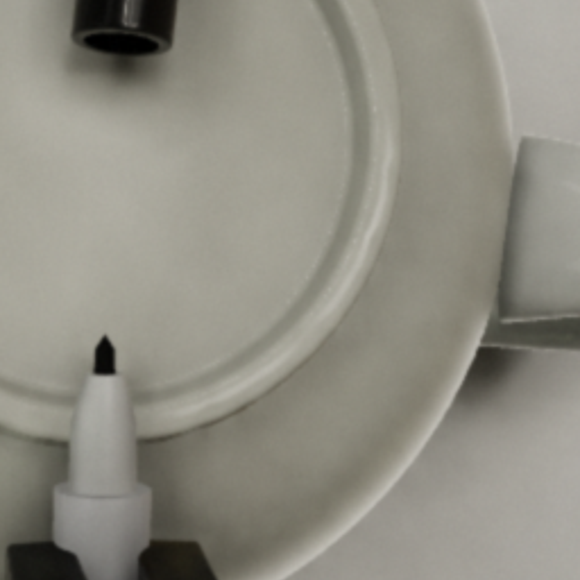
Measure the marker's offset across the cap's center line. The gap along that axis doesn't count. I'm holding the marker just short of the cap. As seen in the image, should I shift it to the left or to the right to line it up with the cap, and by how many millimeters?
To the left, 1.7 mm
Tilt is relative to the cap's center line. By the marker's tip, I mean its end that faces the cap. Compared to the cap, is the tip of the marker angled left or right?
Left.
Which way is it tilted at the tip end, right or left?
left
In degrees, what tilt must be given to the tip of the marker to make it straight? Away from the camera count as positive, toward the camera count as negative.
+12°
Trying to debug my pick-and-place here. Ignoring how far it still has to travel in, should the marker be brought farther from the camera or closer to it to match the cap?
Closer
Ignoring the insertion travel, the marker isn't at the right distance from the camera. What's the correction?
Bring it closer to the camera.
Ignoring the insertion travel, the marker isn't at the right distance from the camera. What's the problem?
It's too far from the camera.
